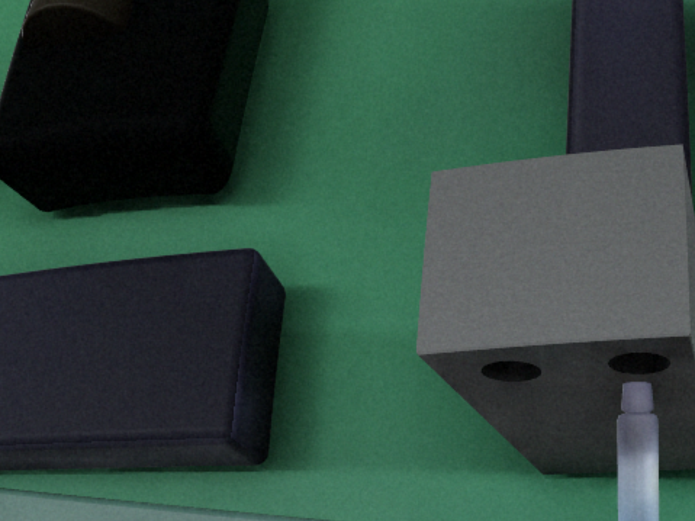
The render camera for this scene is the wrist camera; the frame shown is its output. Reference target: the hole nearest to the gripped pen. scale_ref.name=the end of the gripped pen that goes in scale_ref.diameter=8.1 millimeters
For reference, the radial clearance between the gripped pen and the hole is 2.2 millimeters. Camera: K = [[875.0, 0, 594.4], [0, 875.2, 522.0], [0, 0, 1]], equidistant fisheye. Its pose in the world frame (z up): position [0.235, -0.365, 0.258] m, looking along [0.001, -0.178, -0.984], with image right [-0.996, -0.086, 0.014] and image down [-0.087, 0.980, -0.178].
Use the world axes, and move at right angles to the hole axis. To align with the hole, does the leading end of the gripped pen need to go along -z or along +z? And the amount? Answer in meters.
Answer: 0.0000 m

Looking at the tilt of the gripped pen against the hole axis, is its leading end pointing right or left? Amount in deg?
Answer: 0 degrees

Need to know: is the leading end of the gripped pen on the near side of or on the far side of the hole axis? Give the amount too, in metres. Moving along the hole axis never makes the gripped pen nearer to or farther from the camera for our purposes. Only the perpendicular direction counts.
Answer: 0.0000 m

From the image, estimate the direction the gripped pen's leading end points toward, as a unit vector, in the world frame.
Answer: [0.09, -0.98, 0.18]

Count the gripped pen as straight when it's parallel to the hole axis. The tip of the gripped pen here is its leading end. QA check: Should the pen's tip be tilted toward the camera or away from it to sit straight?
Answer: The tip should be tilted 10° away from the camera.

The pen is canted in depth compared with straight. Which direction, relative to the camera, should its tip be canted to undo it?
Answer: Away from the camera

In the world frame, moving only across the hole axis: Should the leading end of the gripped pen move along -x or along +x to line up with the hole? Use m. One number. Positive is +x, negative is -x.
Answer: -0.0005

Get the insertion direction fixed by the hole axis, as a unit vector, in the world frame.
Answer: [0.08, -1.00, 0.00]

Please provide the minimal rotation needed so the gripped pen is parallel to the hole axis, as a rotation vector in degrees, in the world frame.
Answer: [10, 1, -1]

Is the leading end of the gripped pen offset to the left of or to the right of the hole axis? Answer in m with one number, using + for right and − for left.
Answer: -0.0005

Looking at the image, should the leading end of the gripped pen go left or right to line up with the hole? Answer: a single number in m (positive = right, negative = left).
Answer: +0.0005

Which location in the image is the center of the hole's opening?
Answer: (639,363)

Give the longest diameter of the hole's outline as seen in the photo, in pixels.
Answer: 62 px

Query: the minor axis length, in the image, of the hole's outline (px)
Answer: 22 px

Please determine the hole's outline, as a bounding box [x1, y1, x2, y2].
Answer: [608, 352, 670, 374]

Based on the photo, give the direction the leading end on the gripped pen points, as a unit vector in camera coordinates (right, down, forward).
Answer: [-0.01, -1.00, 0.00]

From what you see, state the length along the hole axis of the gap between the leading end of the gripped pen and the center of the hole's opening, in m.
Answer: 0.0043 m

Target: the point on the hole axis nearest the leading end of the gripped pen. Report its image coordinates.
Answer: (639,384)

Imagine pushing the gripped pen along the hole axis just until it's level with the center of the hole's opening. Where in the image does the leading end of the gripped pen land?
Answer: (637,363)
